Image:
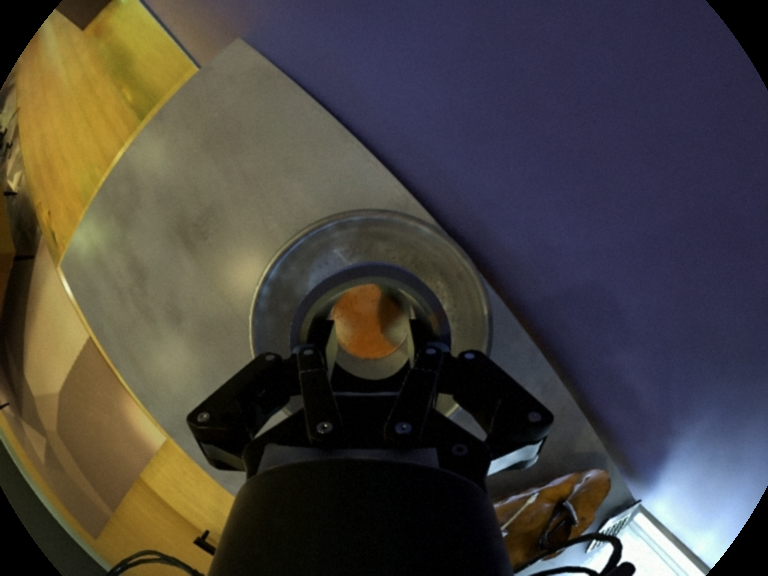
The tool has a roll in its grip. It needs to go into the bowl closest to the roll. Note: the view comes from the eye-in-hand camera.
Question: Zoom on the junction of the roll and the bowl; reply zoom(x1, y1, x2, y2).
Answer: zoom(180, 140, 590, 550)
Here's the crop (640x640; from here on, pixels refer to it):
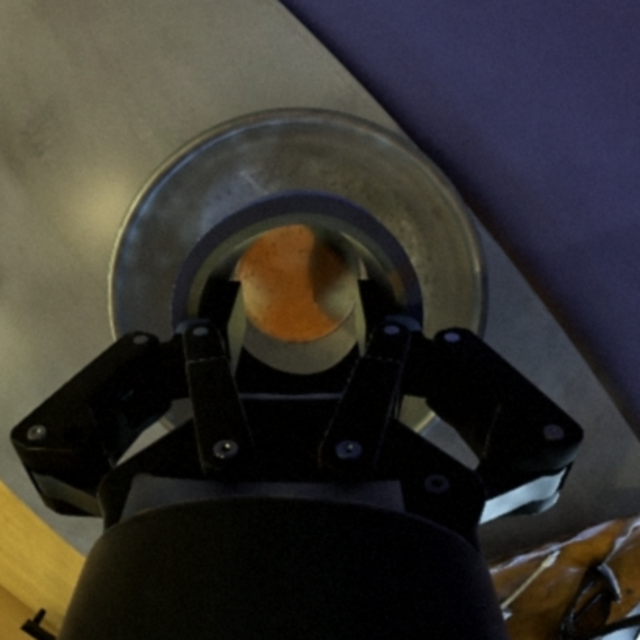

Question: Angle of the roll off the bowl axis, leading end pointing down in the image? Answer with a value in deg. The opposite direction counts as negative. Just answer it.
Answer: -5

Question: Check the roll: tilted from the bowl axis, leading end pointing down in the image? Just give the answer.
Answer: No

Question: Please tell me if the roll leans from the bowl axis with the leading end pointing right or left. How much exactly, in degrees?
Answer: Left, 2 degrees

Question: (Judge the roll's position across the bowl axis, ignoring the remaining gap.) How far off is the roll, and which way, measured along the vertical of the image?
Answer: 10.2 mm toward the top

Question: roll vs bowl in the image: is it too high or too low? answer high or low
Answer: high

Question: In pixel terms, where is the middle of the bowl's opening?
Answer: (299, 311)

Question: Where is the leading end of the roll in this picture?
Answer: (299, 307)

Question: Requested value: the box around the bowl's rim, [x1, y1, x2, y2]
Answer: [118, 118, 480, 471]

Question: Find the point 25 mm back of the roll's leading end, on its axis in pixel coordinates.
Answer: (302, 328)

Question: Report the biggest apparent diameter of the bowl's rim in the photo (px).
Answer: 362 px

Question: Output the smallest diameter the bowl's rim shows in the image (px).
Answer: 352 px

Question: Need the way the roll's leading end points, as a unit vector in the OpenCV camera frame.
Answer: [-0.08, -0.16, 0.98]

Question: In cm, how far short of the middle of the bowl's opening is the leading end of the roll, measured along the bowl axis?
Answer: Hard to tell when looking along the axis: roughly 2.90 to 5.30 cm. A look from the side would settle it.

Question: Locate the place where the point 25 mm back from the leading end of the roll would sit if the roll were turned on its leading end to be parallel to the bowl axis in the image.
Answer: (300, 323)

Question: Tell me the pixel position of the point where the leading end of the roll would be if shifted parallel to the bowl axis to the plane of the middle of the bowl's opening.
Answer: (298, 290)
